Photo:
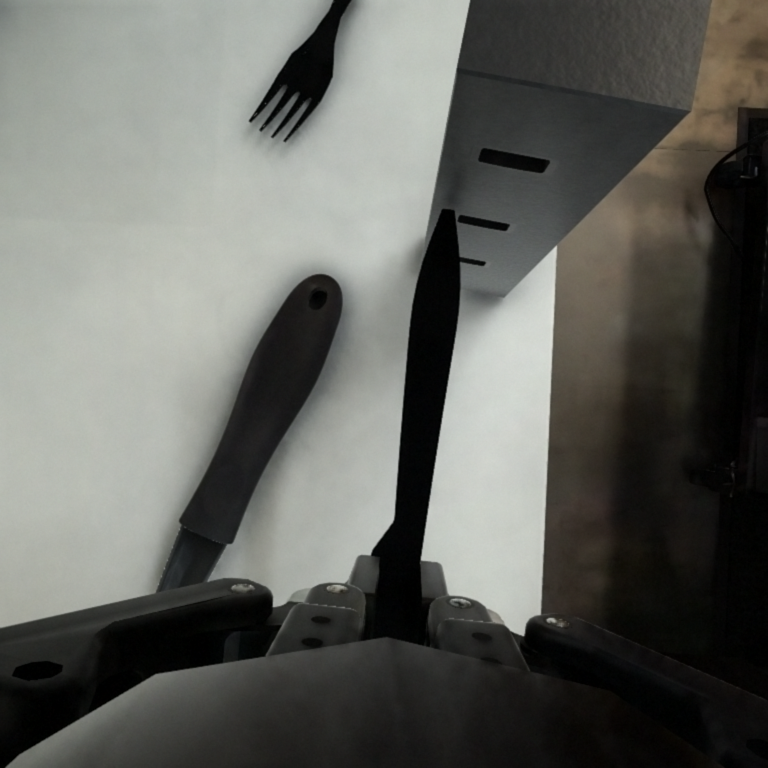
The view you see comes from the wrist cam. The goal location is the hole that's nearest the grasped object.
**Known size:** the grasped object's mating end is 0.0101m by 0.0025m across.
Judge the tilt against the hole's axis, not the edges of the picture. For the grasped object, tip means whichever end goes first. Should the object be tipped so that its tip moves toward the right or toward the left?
Its tip should move toward the right.
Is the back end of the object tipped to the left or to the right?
right
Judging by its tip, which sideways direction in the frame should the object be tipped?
Right
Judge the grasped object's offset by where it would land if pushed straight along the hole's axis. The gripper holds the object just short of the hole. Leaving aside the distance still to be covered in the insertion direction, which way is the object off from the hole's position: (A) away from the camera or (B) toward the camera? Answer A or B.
B
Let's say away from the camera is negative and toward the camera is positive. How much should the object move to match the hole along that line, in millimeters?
-10.4 mm
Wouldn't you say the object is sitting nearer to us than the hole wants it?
Yes
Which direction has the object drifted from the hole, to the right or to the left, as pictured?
It has drifted to the left.
